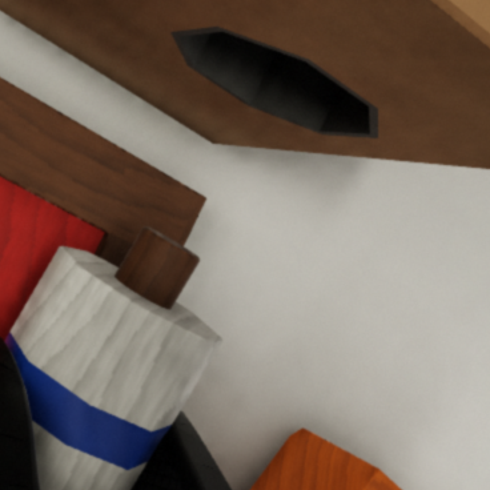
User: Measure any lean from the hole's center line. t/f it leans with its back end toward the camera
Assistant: false
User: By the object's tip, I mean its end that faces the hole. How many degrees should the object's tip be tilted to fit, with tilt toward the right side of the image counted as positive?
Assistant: -5°
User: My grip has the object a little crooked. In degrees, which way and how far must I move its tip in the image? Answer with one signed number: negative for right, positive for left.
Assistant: 5°
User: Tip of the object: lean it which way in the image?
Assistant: Left
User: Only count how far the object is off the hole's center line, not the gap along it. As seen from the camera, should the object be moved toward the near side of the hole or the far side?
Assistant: near
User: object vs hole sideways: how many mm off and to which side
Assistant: 3 mm, left
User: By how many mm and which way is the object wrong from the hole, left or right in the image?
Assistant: 3 mm left
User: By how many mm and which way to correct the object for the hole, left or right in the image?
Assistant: 3 mm right
